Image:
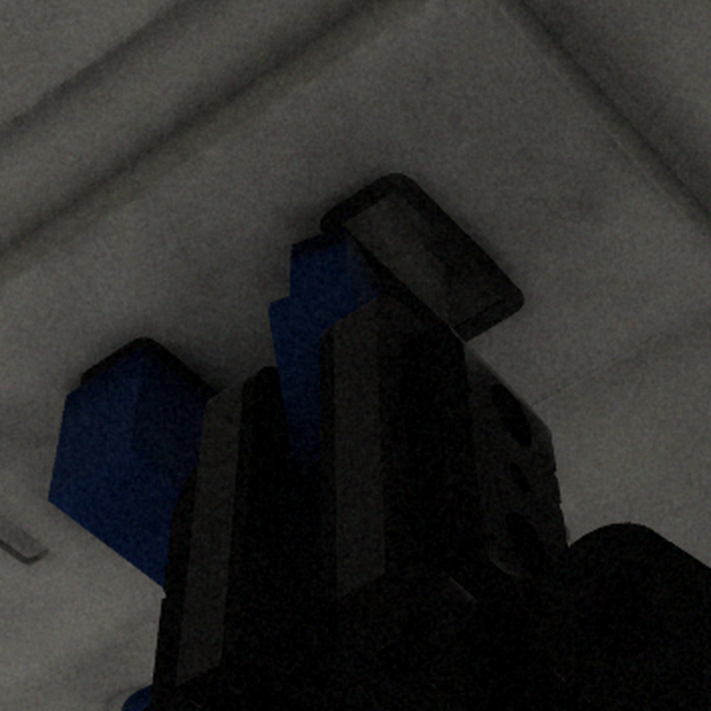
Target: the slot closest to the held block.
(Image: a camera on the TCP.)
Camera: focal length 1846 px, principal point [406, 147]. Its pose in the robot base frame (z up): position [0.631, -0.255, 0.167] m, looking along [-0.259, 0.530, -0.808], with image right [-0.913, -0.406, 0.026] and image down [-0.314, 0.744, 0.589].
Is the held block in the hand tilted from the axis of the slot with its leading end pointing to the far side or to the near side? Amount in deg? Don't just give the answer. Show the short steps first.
If it were straight, the held block would be seen about 41° from end-on
It's seen about 41° from end-on
Its tail end leans 41 - 41 = 0°
=> 0°

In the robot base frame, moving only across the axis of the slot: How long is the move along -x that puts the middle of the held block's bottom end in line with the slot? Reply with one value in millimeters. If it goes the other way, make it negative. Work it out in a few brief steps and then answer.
Move right ≈ 7.7 mm, along [-0.91, -0.42, 0.00]
Move to the far side ≈ -3.7 mm, along [-0.42, 0.91, 0.00]
x: 7.7 × -0.91 + -3.7 × -0.42 = -5.5 mm
=> 5.5

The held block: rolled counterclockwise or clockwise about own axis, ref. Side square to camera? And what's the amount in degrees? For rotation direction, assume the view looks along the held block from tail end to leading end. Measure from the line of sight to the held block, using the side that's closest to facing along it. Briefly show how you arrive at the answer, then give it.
Across its leading end, its midline runs from [326, 303] to [380, 284]
Square to the camera, that would run from [323, 294] to [383, 293]
So it's rolled about 24° counterclockwise
=> Counterclockwise, 24°

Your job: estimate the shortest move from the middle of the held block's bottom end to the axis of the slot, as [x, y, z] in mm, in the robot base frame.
[-5.4, -6.5, 0.0]

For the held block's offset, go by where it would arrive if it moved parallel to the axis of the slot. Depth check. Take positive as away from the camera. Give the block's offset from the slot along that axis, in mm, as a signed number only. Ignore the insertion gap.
+3.7

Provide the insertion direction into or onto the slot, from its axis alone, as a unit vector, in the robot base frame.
[0.00, 0.00, -1.00]

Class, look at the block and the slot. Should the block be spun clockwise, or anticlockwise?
anticlockwise

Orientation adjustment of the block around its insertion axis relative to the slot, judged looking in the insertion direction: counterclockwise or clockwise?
counterclockwise

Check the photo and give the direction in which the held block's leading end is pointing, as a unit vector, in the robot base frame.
[0.01, 0.00, -1.00]

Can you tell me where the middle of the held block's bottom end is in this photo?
[353, 293]

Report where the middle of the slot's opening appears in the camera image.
[424, 263]

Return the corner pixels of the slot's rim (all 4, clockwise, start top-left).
[339, 225], [396, 189], [505, 300], [450, 332]

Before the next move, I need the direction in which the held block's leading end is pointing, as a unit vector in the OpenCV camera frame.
[-0.03, -0.59, 0.80]

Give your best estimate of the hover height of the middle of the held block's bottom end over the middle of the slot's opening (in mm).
0.4 mm

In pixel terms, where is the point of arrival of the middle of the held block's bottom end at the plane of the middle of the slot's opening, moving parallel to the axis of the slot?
[353, 291]
